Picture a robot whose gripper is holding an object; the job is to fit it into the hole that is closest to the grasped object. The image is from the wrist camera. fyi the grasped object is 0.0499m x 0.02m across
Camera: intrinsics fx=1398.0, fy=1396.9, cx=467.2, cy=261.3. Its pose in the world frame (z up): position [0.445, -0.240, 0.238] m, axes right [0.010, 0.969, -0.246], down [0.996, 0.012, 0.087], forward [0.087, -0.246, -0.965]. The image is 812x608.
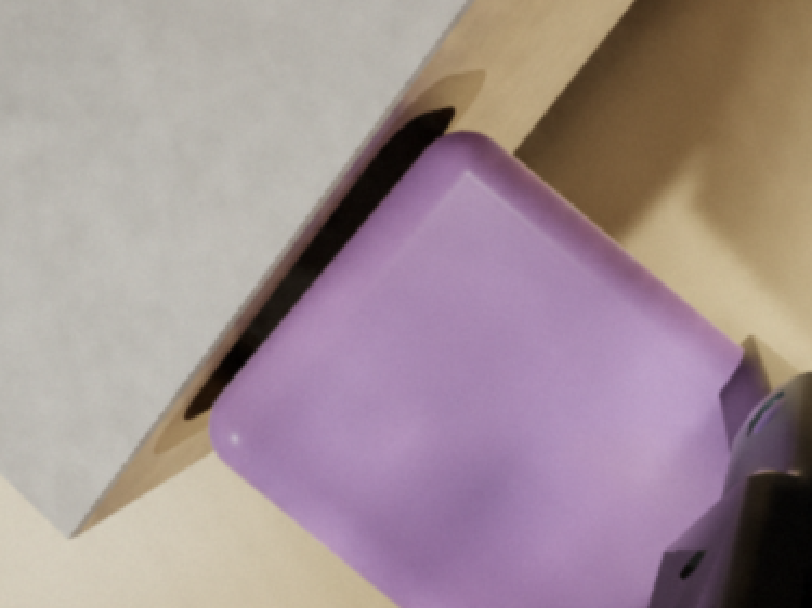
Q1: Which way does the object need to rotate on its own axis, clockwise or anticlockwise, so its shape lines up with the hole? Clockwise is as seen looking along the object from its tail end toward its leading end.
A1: Anticlockwise
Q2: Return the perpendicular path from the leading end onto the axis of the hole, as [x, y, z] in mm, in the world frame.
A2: [2.2, -1.9, -8.6]
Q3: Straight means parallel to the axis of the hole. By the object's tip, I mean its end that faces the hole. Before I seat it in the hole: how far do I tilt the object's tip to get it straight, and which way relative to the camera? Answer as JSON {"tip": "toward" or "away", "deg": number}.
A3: {"tip": "away", "deg": 10}
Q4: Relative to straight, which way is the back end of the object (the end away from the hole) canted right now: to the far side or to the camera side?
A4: Far side
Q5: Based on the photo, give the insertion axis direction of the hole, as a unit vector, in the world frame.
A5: [-0.65, -0.76, 0.00]
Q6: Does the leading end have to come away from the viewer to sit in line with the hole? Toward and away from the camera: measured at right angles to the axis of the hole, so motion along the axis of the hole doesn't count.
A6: Yes
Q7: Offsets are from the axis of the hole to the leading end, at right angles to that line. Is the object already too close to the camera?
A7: Yes
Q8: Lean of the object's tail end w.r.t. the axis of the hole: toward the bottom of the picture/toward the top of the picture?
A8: Up
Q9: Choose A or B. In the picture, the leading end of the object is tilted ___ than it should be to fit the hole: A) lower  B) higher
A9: A
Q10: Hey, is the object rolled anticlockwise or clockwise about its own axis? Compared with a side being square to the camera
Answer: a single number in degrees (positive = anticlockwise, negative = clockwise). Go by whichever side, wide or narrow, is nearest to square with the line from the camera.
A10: +2
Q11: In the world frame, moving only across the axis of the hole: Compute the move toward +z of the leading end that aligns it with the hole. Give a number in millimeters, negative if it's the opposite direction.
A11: -8.6
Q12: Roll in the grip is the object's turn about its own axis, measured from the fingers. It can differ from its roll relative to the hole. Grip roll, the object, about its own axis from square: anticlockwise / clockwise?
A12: Clockwise
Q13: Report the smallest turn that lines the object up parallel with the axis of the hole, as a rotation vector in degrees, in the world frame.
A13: [7, -6, 0]
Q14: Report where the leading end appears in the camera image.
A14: [325, 270]
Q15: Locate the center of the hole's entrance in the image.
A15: [318, 266]
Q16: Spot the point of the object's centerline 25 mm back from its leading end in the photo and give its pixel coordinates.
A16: [483, 401]
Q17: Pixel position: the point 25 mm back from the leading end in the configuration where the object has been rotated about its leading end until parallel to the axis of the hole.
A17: [478, 409]
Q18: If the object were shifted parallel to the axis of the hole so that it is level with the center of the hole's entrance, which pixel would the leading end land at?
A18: [308, 255]
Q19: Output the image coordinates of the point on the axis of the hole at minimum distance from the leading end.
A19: [334, 281]
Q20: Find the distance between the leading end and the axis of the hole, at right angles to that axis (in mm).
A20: 9.1
